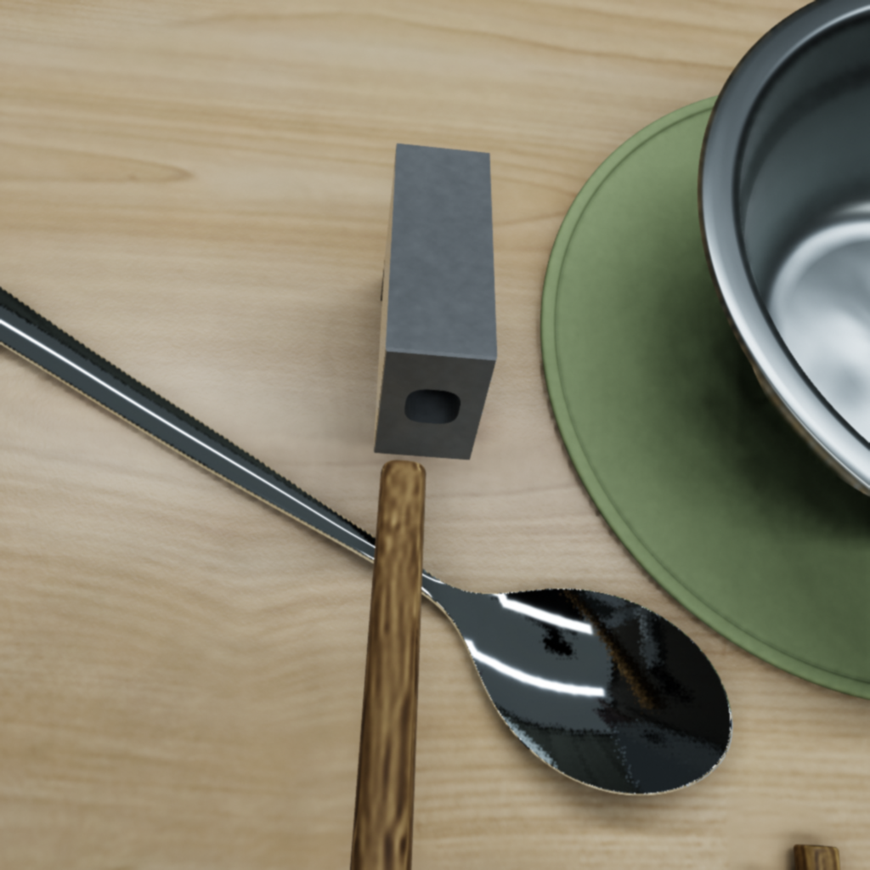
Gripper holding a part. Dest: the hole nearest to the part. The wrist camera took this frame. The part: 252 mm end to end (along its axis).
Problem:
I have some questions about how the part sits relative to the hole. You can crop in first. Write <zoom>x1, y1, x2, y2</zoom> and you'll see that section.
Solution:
<zoom>250, 310, 590, 650</zoom>
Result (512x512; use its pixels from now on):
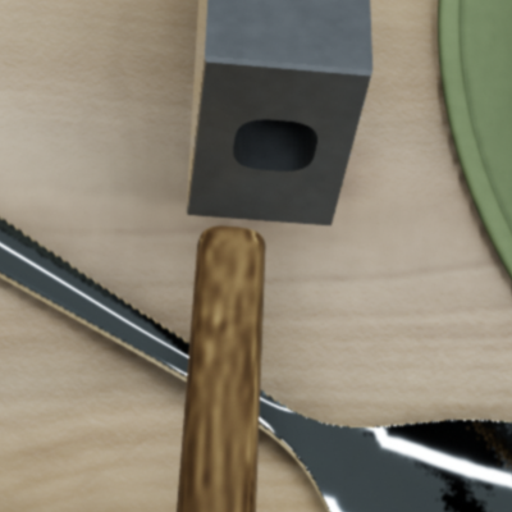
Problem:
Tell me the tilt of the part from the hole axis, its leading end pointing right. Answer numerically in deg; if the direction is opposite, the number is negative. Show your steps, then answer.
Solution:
Leading end at [231, 248]
30 mm back along its center line: [218, 470]
If it were straight, that would be at [221, 510]
The difference has a component of 3.3 px left
At about 10.68 px/mm, that's 3.3 / 10.68 = 0.3 mm
Its tail end leans asin(0.3 / 30) = 1° that way, so its leading end points right
Answer: 1
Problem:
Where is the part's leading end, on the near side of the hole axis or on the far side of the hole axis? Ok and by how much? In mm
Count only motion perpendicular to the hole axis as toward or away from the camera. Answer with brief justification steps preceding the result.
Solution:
Leading end at [231, 248], hole at [275, 146]
Gap along the axis ≈ 14.4 mm
Pushed straight in, it lands at [234, 142]
Its miss has a component of 3.2 px to the near side
Scale that way ≈ 5.34 px/mm
Offset = 3.2 / 5.34 = 0.6 mm
Answer: 0.6 mm to the near side
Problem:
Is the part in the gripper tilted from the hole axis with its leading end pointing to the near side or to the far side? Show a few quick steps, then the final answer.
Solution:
If it were straight, the part would be seen about 57° from end-on
It's seen about 43° from end-on
Its tail end leans 57 - 43 = 14° to the near side, so its leading end points to the far side
Answer: far side
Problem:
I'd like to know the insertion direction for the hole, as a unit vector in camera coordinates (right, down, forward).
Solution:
[0.01, -0.81, 0.58]
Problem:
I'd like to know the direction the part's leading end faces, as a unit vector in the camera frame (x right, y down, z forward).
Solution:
[0.01, -0.65, 0.76]
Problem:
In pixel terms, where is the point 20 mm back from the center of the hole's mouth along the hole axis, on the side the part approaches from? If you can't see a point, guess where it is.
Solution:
[272, 296]
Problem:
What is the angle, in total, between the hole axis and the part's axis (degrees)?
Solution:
14
